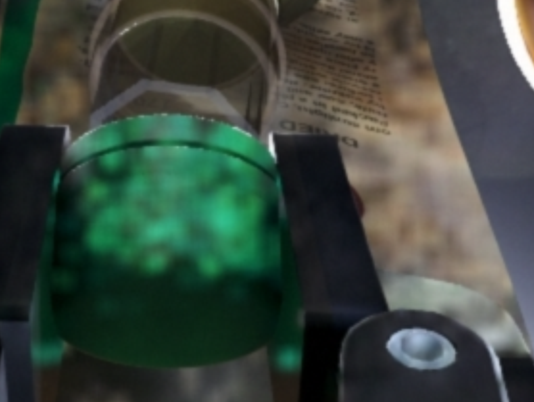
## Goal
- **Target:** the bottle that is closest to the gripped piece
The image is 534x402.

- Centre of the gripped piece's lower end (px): (168, 181)
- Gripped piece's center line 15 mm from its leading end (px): (166, 302)
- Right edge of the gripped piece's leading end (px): (279, 188)
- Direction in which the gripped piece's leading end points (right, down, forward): [0.01, -0.85, 0.52]
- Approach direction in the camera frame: [0.10, -0.66, 0.75]
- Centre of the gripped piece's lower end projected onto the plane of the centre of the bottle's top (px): (173, 154)
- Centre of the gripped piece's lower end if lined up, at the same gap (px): (167, 181)

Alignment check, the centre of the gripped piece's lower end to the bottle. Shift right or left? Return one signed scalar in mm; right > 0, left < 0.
-0.2

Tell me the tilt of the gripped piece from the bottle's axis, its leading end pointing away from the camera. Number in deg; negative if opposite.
-16.8

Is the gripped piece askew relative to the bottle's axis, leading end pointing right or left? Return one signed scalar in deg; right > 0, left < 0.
-6.9

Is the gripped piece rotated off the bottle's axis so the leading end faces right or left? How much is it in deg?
Left, 6.9°

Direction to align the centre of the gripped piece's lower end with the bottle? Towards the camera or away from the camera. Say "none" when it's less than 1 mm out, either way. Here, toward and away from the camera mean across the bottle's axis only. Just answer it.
none
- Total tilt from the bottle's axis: 18.1°
